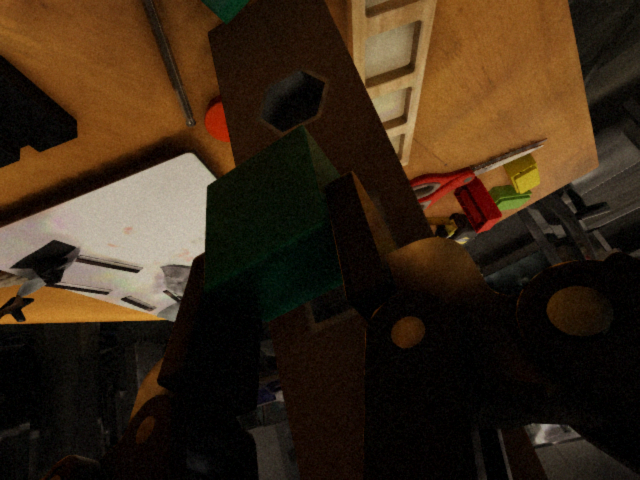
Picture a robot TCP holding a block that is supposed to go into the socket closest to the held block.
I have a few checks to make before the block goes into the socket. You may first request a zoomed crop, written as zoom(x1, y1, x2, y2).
zoom(220, 130, 500, 410)
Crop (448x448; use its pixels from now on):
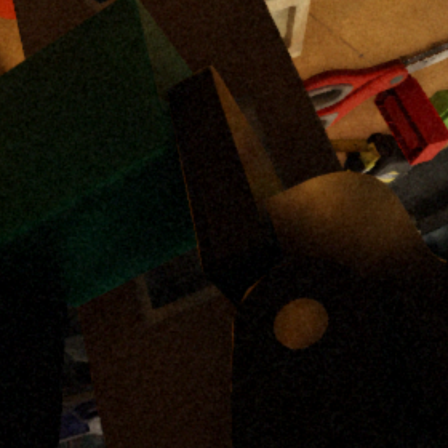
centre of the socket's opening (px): x=198, y=206
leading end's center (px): x=140, y=188
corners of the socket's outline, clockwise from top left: x=114, y=165, x=242, y=109, x=300, y=254, x=152, y=309
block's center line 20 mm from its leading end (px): x=70, y=129
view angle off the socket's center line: 23.5°
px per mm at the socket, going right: 4.5
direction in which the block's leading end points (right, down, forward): [0.49, 0.45, 0.75]
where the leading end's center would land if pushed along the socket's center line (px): x=186, y=223
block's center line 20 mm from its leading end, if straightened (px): x=86, y=146

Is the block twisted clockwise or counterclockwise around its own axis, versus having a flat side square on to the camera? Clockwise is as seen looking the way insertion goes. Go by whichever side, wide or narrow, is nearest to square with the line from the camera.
clockwise

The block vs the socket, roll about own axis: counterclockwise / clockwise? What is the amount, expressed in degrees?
clockwise, 0.3°

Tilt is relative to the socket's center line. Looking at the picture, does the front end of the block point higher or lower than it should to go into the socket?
lower

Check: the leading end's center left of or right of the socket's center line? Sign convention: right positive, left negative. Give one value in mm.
-2.9

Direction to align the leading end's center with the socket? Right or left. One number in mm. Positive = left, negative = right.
-2.9

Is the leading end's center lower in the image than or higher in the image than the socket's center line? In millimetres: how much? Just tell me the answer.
lower, 3.6 mm

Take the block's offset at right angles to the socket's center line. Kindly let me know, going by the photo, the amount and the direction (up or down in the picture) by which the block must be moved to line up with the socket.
Up, 3.6 mm

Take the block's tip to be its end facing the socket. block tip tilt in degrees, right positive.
8.9
